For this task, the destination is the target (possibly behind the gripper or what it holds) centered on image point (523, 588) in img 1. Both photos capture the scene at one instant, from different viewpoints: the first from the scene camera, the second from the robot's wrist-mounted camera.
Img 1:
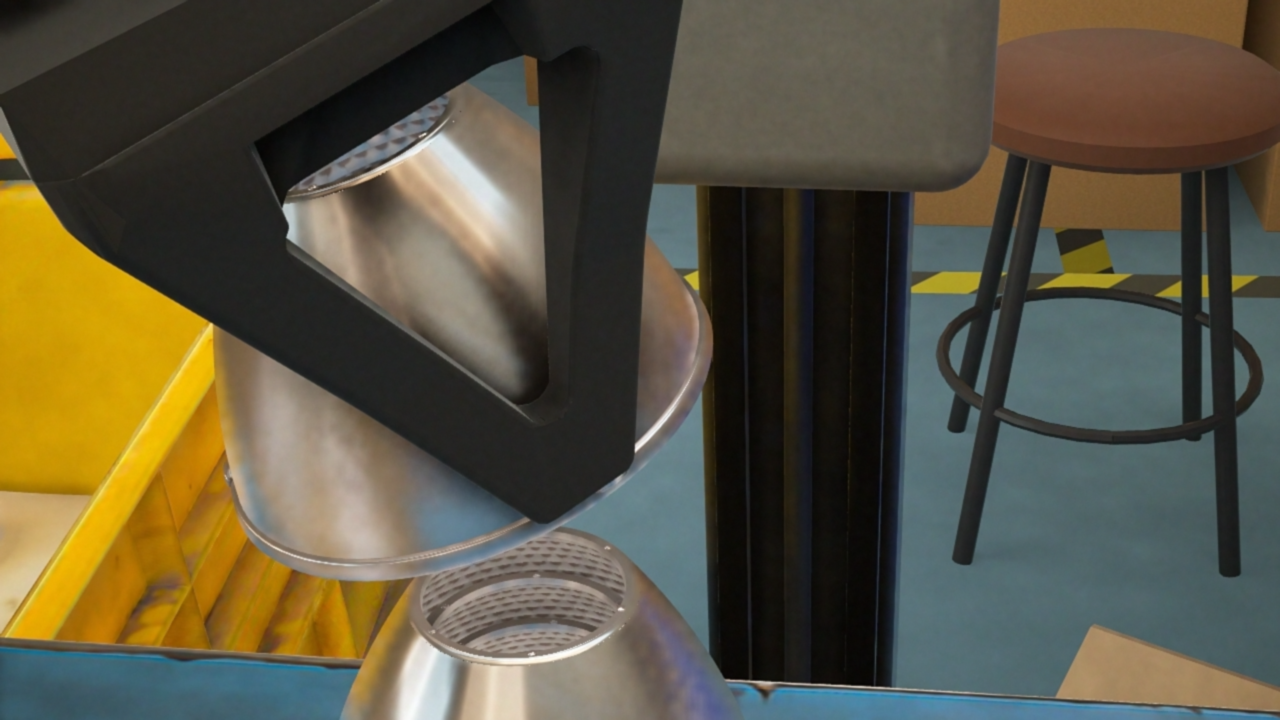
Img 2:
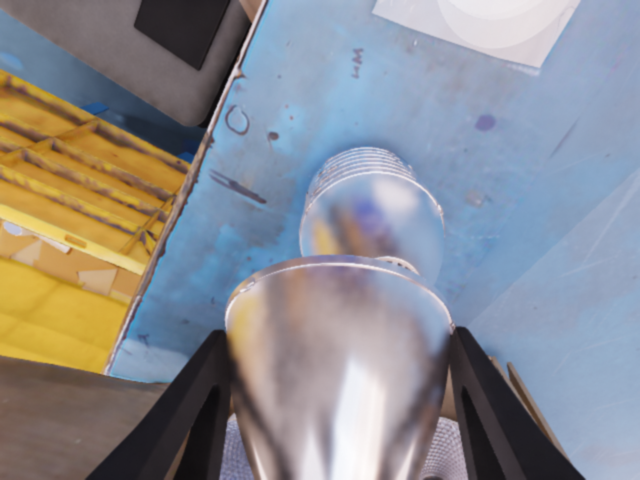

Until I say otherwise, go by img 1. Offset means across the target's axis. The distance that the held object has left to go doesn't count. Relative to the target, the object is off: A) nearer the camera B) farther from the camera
B
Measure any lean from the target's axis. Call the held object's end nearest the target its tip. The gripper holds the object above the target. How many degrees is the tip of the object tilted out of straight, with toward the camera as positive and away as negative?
-4°
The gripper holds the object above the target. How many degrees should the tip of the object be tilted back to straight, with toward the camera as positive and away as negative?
+4°
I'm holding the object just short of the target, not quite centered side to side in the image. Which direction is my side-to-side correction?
Rightward.
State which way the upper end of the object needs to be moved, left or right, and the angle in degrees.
Right, 16 degrees
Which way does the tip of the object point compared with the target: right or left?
Right
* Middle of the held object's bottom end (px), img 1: (471, 403)
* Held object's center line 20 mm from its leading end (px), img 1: (418, 288)
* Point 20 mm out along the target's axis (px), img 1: (511, 465)
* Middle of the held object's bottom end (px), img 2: (336, 330)
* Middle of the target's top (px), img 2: (381, 293)
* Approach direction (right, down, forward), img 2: [0.04, -0.46, 0.89]
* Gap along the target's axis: 20.8 mm
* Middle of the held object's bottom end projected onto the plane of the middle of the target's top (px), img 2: (336, 292)
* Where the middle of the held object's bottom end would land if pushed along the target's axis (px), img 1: (484, 526)
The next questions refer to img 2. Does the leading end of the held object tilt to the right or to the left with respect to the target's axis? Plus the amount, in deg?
3 deg right
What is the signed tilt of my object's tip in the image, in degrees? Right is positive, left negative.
3°
